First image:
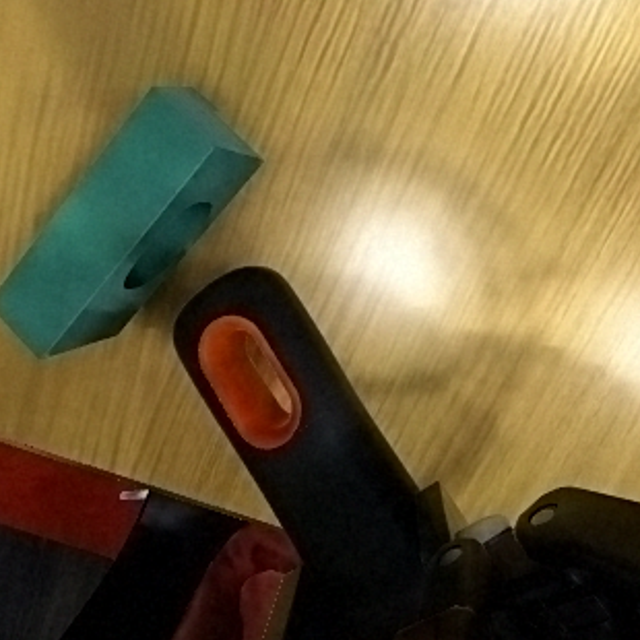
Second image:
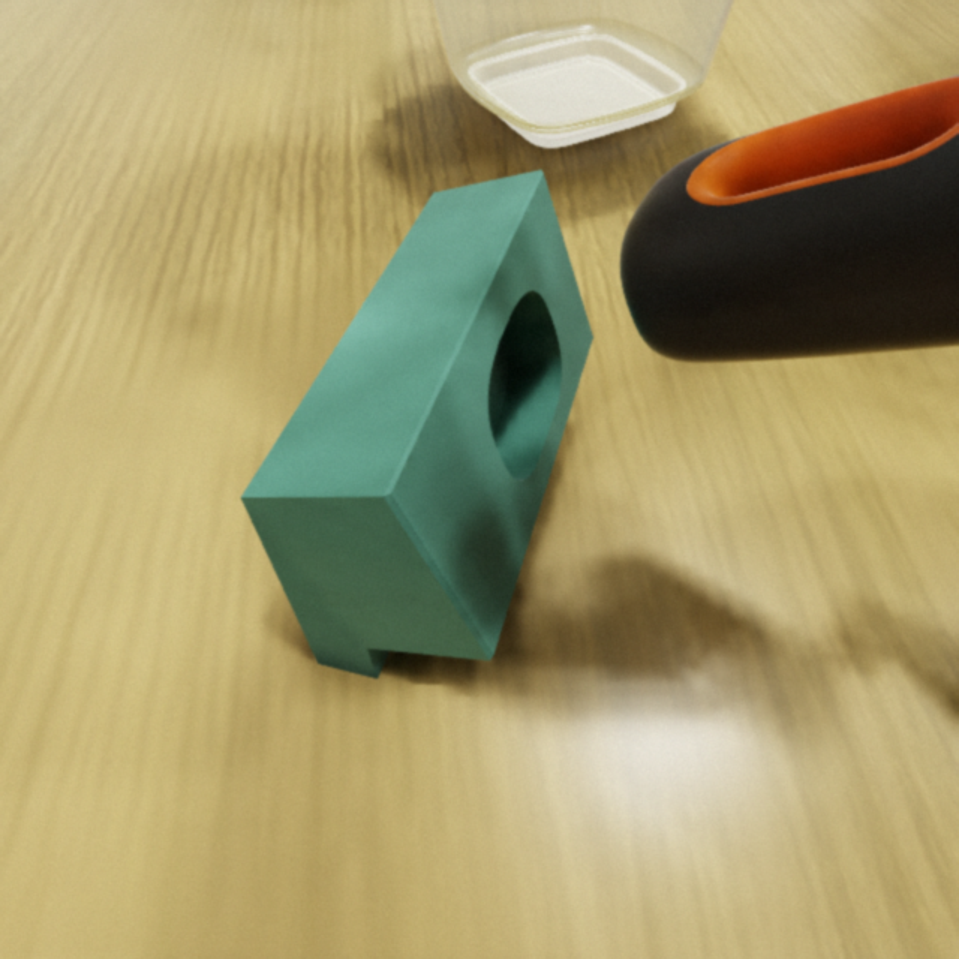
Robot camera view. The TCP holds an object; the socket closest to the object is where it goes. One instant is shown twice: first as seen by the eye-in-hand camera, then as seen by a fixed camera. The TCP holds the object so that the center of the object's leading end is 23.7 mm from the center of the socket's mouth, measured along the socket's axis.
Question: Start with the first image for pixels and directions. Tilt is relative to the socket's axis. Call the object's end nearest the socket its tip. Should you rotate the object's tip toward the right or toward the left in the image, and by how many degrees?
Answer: Toward the left, 11°

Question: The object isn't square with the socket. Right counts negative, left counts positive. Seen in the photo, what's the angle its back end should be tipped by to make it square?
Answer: -11°

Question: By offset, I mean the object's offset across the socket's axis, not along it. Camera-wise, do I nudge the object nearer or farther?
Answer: farther

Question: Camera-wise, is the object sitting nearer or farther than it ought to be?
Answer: nearer
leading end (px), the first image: [211, 286]
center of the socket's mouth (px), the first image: [168, 246]
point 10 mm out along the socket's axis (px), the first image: [189, 268]
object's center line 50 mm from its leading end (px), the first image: [309, 436]
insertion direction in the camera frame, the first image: [-0.71, -0.69, 0.12]
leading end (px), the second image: [642, 255]
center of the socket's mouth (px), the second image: [528, 382]
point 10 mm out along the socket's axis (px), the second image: [579, 378]
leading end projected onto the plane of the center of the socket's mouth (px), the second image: [509, 275]
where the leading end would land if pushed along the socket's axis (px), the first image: [155, 228]

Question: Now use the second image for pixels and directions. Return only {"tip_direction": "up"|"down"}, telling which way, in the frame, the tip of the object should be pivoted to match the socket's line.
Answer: {"tip_direction": "down"}
